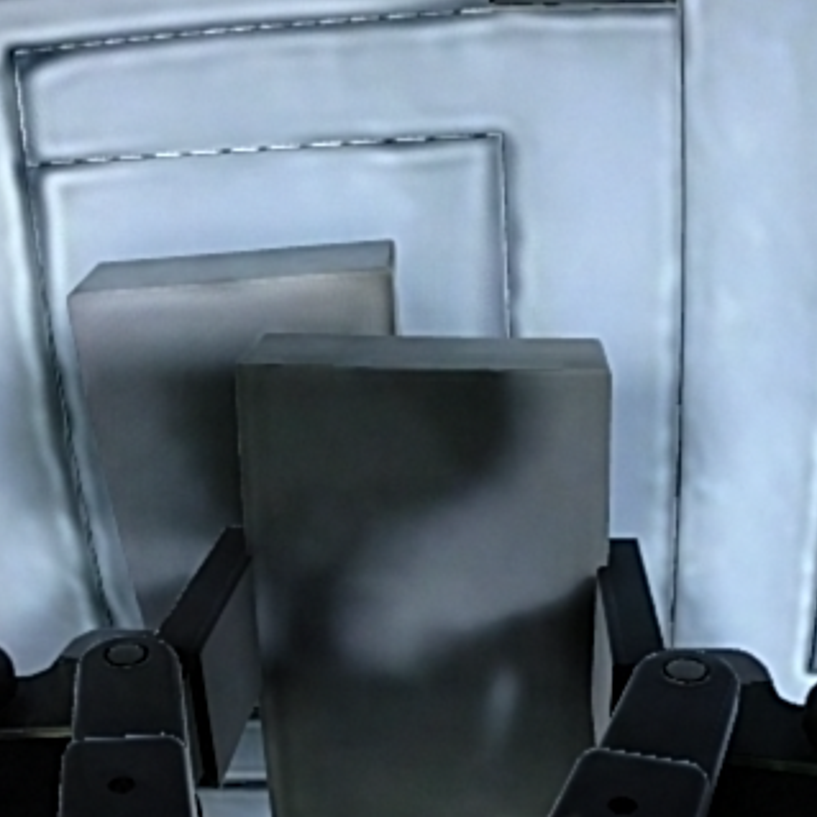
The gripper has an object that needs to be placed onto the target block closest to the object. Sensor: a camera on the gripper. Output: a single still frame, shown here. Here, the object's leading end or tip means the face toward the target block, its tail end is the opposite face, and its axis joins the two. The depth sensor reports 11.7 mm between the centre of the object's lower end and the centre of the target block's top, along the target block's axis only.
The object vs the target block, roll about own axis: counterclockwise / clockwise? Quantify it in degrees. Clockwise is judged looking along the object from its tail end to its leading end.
Clockwise, 2.9 degrees
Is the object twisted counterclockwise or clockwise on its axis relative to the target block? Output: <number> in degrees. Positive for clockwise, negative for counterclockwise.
2.9
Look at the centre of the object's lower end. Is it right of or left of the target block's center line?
Right
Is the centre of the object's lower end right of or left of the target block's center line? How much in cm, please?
Right, 2.94 cm
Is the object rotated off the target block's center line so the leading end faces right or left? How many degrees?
Right, 5.3 degrees
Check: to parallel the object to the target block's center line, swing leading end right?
No
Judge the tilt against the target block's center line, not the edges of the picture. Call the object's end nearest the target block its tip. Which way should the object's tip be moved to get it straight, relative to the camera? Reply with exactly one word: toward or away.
toward
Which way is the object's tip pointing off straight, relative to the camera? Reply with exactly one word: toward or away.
away
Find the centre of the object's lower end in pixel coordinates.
[435, 577]
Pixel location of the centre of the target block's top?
[256, 518]
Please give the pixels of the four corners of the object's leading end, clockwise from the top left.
[260, 331], [606, 334], [588, 778], [292, 769]
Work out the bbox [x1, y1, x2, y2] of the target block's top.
[62, 268, 431, 709]
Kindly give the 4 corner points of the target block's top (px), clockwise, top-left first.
[62, 287], [392, 268], [431, 704], [153, 709]
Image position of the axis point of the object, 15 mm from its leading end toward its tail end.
[428, 624]
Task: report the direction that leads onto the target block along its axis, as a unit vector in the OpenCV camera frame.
[-0.04, -0.26, 0.96]
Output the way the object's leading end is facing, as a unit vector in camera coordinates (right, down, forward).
[0.03, -0.15, 0.99]
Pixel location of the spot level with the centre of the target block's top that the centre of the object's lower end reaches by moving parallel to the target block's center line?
[434, 538]
